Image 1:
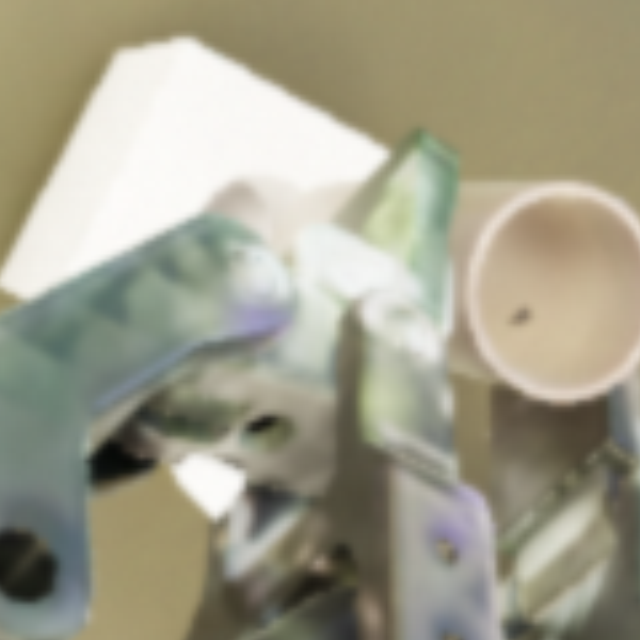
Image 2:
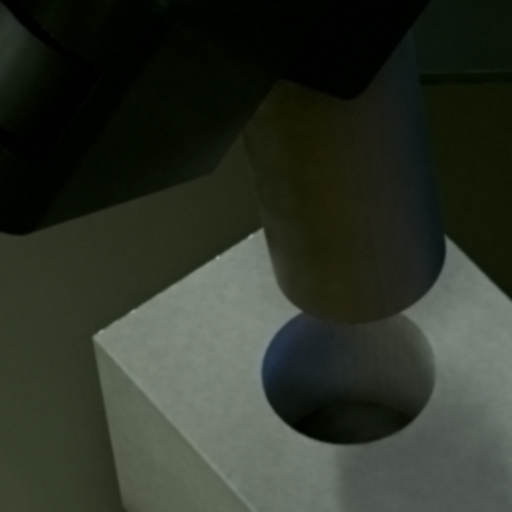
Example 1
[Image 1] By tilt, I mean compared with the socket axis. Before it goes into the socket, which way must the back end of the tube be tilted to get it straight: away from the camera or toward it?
The back end must be tilted 7° away from the camera.
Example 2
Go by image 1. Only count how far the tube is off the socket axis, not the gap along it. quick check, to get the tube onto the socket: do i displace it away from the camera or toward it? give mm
toward the camera, 2.9 mm
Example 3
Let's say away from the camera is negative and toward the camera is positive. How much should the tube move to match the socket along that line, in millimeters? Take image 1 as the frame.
+2.9 mm
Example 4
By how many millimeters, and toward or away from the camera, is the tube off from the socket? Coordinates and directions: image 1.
2.9 mm away from the camera.
